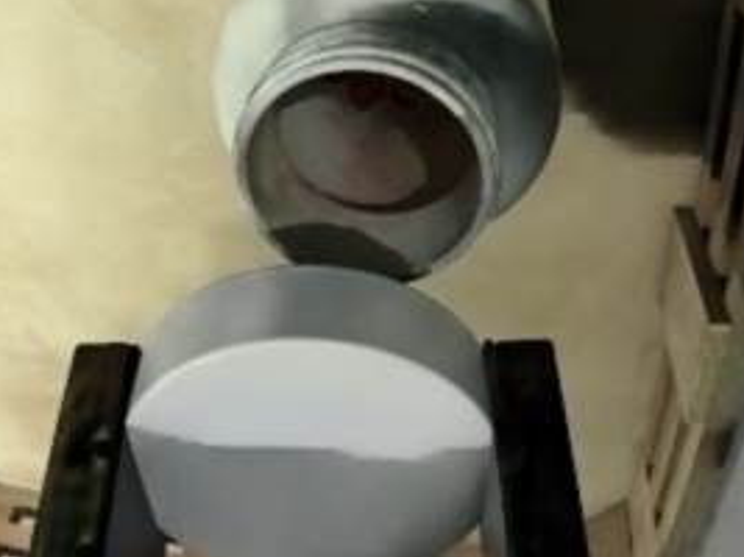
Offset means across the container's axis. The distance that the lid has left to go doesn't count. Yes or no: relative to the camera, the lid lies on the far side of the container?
Yes
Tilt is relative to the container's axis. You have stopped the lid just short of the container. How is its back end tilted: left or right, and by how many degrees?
Right, 8°
